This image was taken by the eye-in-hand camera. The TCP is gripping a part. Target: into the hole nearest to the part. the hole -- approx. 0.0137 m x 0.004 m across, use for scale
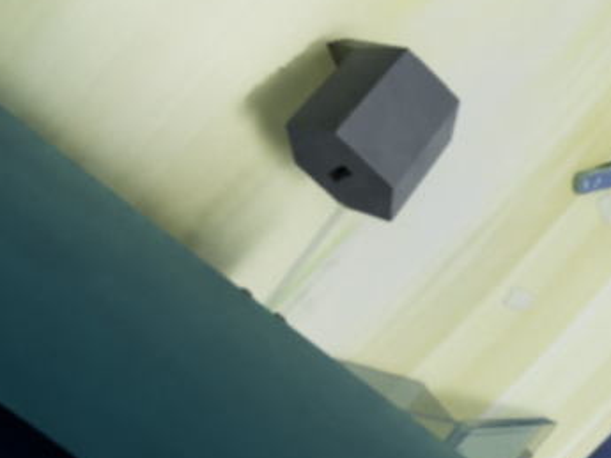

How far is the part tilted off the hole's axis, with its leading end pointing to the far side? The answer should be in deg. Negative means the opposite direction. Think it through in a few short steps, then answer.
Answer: If it were straight, the part would be seen about 70° from end-on
It's seen about 78° from end-on
Its tail end leans 78 - 70 = 8° to the far side, so its leading end points to the near side
So: -8
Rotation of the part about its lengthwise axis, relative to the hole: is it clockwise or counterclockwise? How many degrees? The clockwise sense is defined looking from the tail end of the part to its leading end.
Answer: 11 degrees counterclockwise
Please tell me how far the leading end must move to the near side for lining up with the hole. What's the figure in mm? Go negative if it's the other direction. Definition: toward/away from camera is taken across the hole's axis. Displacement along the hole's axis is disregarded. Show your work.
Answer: Leading end at [341, 207], hole at [339, 174]
Gap along the axis ≈ 8.1 mm
Pushed straight in, it lands at [356, 188]
Its miss has a component of 0.0 px to the far side
Scale that way ≈ 1.28 px/mm
Offset = 0.0 / 1.28 = 0.0 mm
So: 0.0
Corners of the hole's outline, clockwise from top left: [326, 174], [342, 164], [352, 174], [335, 182]
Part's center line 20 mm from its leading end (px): [301, 260]
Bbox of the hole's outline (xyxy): [326, 164, 352, 182]
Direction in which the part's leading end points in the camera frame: [0.61, -0.79, 0.00]
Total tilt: 8 degrees
